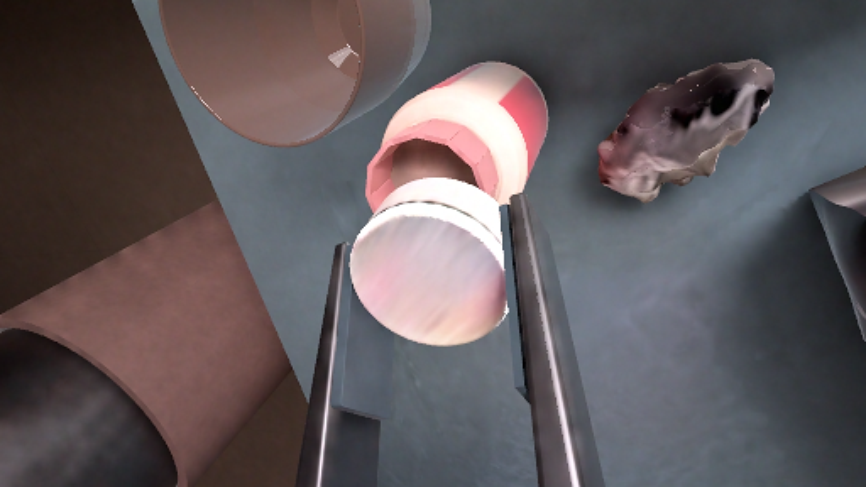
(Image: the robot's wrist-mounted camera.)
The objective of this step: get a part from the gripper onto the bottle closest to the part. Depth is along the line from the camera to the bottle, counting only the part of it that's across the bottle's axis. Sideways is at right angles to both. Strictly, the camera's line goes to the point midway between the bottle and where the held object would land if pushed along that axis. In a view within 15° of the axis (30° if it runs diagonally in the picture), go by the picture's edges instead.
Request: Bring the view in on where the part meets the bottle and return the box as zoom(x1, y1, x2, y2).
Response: zoom(320, 60, 670, 410)
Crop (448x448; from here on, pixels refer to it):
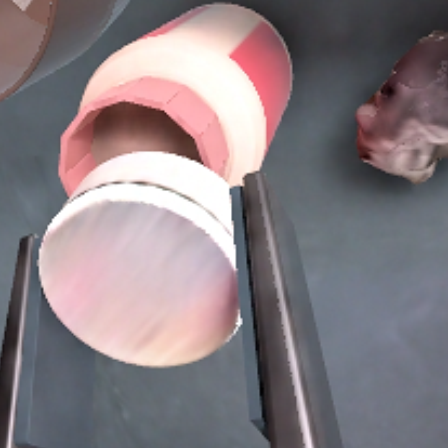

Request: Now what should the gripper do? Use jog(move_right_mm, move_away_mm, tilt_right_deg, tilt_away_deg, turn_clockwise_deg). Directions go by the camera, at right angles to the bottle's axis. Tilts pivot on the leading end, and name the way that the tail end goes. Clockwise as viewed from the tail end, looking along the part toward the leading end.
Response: jog(-12.4, -6.6, -6, 0, 0)
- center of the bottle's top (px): (133, 175)
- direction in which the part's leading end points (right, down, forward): [0.23, -0.52, 0.82]
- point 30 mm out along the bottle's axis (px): (74, 240)
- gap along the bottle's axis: 3 mm
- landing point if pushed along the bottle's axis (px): (163, 231)
